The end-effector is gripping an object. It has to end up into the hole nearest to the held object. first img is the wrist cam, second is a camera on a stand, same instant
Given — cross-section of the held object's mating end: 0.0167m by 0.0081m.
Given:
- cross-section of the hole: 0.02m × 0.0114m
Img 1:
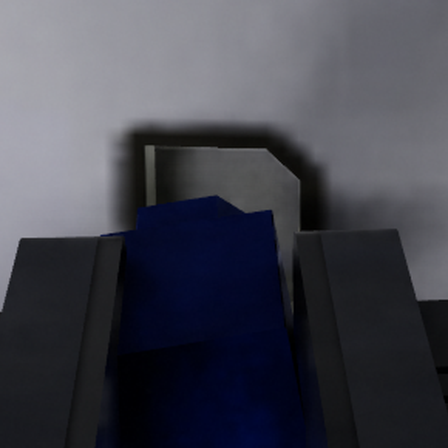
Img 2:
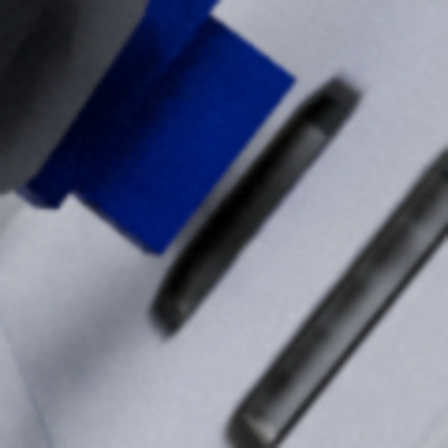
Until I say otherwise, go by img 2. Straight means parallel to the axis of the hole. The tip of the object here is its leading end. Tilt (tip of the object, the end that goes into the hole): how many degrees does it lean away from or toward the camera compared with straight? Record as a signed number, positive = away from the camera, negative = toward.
-4°
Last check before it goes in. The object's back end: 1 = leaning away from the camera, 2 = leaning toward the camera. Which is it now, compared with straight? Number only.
1
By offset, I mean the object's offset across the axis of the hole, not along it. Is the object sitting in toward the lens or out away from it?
in
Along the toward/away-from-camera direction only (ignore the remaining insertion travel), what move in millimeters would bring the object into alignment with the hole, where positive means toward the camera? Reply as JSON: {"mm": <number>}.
{"mm": -0.7}
